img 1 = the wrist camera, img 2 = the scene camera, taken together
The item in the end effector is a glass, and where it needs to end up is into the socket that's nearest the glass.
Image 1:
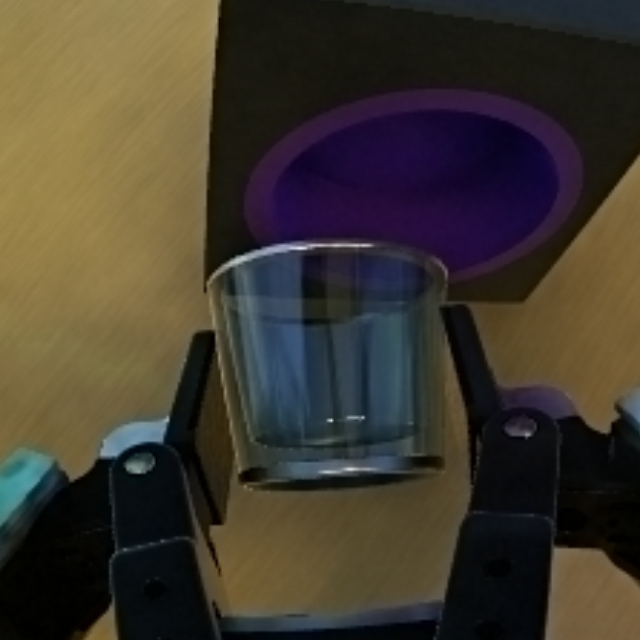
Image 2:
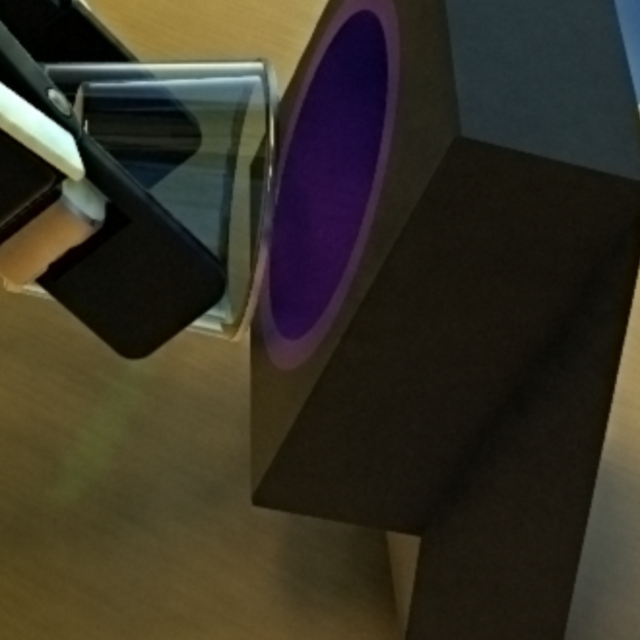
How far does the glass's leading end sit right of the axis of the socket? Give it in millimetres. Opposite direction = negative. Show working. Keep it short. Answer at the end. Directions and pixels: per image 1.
Leading end at [327, 286], socket at [416, 208]
Gap along the axis ≈ 4.9 mm
Pushed straight in, it lands at [326, 265]
Its miss has a component of 94.7 px left
Scale that way ≈ 5.04 px/mm
Offset = 94.7 / 5.04 = 18.8 mm
Final answer: -18.8
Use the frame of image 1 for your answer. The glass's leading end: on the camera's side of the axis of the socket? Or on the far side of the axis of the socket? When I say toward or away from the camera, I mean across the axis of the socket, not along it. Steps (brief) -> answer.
Image 1: leading end at [327, 286], socket at [416, 208]
Image 2: leading end at [251, 199], socket at [325, 173]
Let g be the gap along the axis, d the offset away from image 1's camera, and s the offset to the right in image 1
s ≈ -18.8 mm
In image 1 it looks 13.3 mm out along the axis: 0.83 g + 0.56 d + 0.05 s = 13.3
In image 2 it looks 7.3 mm across the axis (down is positive): 0.89 d + 0.46 s = 7.3
Solving: g = 5.1 mm, d = 17.9 mm
Final answer: Far side
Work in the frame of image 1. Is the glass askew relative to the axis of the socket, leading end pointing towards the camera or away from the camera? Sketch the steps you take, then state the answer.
If it were straight, the glass would be seen about 62° from end-on
It's seen about 70° from end-on
Its tail end leans 70 - 62 = 8° away from the camera, so its leading end points towards the camera
Final answer: Towards
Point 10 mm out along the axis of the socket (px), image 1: [422, 254]
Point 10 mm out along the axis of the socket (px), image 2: [266, 159]
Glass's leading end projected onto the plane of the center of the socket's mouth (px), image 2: [278, 205]
